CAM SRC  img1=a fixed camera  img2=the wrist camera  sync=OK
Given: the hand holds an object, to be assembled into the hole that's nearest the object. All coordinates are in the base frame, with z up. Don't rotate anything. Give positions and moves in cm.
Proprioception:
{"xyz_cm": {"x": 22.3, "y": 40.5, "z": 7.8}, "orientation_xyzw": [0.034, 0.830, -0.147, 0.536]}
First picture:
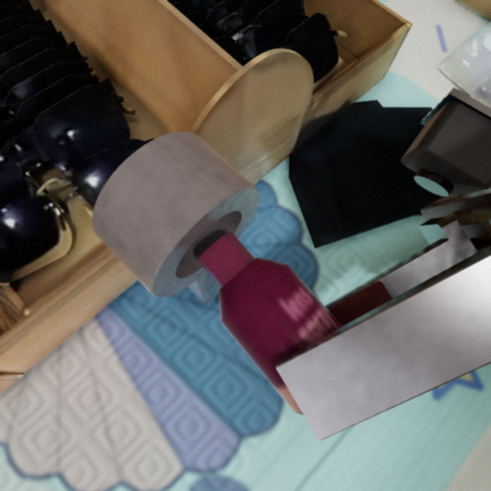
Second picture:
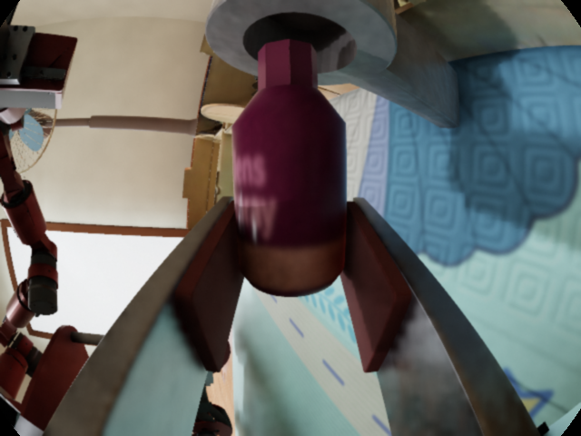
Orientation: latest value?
[0.034, 0.830, -0.147, 0.536]
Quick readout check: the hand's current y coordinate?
40.5 cm
